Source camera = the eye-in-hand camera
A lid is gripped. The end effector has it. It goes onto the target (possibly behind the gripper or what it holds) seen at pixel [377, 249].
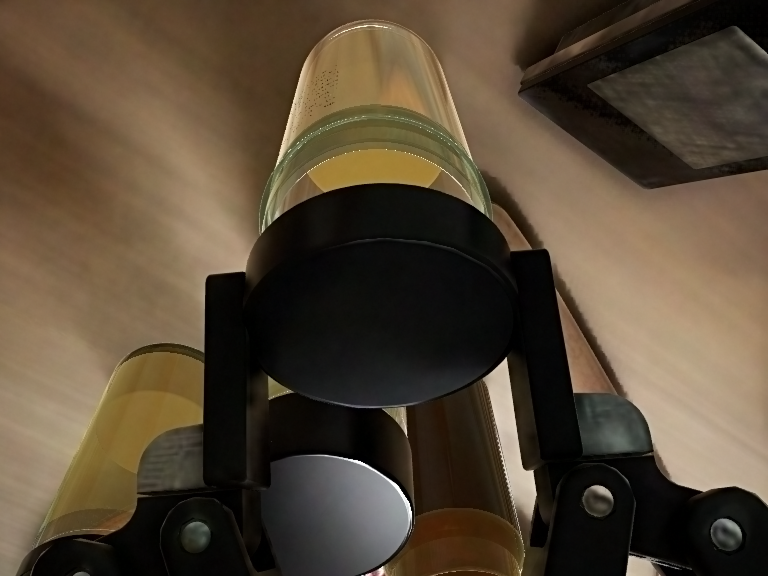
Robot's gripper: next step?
Swing the lid's tail end 16° toward the camera, pivoting on its leading end. Move the lid 0.0033 m toward the camera. Then push it straight on.
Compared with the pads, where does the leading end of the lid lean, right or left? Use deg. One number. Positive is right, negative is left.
+1
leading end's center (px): [380, 284]
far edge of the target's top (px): [380, 343]
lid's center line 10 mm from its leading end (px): [382, 325]
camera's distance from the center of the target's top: 14.2 cm
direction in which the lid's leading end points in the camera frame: [-0.04, -0.75, 0.66]
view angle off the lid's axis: 48°
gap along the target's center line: 0.0078 m
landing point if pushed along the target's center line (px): [379, 264]
